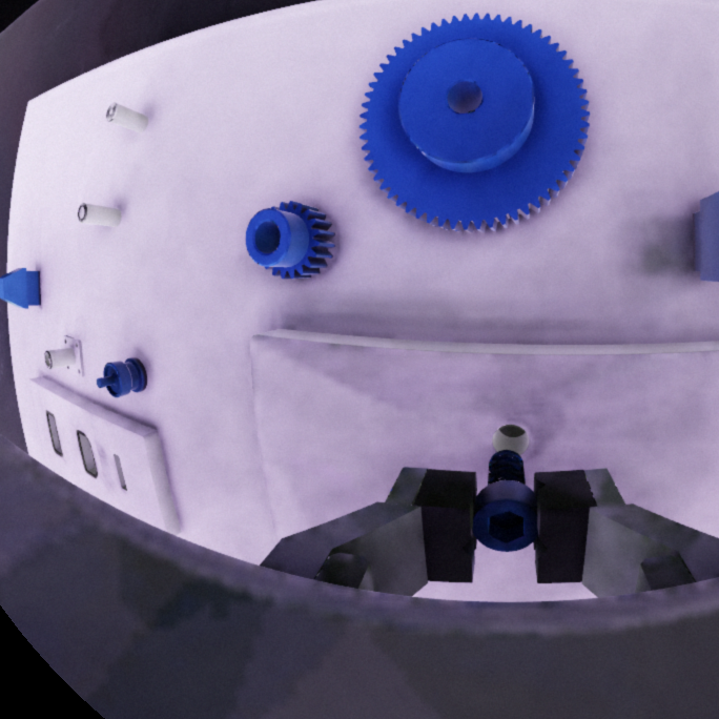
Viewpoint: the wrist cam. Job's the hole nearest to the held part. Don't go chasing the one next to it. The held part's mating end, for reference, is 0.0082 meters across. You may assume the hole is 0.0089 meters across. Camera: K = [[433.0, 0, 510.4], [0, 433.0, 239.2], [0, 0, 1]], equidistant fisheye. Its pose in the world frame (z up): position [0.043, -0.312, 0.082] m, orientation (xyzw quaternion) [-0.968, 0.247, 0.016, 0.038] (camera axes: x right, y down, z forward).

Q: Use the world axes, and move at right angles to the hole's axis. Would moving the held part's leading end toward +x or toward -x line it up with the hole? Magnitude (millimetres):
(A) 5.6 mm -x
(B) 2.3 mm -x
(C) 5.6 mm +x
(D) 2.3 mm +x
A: D
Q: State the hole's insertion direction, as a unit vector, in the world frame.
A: [0.00, 0.00, -1.00]
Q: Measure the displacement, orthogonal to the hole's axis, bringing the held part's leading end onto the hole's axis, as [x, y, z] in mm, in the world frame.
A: [2.3, 2.7, 0.0]
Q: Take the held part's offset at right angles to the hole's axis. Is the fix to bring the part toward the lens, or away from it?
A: Toward the lens, 3.6 mm.
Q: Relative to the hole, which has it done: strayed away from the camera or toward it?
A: away
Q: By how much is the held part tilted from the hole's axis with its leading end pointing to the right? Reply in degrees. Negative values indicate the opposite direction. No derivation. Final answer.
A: -3
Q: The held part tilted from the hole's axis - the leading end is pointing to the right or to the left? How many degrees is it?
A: 3° left
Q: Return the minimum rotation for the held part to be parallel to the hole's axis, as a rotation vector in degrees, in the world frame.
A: [-2, -2, 0]
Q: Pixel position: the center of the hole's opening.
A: (510, 441)
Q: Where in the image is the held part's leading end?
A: (506, 463)
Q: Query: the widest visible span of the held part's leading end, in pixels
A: 35
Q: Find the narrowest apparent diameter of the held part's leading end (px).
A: 29
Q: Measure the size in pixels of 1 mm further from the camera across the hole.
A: 3.6
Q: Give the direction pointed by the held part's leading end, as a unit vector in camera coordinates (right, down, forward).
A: [0.00, 0.05, 1.00]
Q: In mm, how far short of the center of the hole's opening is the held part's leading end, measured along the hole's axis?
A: 6.1 mm
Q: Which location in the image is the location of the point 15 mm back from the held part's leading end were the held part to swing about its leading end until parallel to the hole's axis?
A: (501, 493)
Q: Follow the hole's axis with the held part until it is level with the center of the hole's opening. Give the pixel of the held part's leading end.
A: (507, 453)
